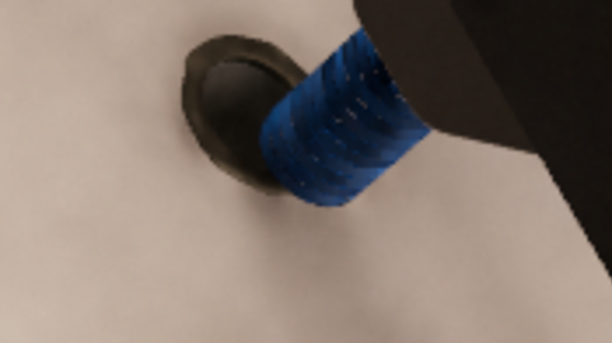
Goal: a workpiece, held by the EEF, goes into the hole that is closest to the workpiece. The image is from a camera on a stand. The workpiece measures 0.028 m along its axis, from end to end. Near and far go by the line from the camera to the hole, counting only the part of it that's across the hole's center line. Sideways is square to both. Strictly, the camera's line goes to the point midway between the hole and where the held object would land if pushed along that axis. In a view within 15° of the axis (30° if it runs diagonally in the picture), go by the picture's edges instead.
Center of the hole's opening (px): (258, 114)
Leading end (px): (310, 155)
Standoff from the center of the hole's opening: 2 mm
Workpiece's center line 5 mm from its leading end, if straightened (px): (352, 119)
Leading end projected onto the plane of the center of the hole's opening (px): (292, 172)
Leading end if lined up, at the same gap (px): (276, 97)
